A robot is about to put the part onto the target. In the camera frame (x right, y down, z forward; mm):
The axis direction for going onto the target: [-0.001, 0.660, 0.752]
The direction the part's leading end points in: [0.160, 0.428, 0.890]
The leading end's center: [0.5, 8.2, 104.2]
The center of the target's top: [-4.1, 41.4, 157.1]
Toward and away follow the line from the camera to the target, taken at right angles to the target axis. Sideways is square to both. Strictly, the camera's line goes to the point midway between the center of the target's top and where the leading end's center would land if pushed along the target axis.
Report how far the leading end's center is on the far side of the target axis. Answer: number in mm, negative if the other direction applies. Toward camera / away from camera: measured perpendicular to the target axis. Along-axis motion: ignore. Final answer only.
-10.1
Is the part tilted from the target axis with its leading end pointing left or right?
Right
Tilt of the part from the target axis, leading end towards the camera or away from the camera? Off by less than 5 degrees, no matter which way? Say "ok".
Away
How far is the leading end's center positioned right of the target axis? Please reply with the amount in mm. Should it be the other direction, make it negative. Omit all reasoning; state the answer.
4.3
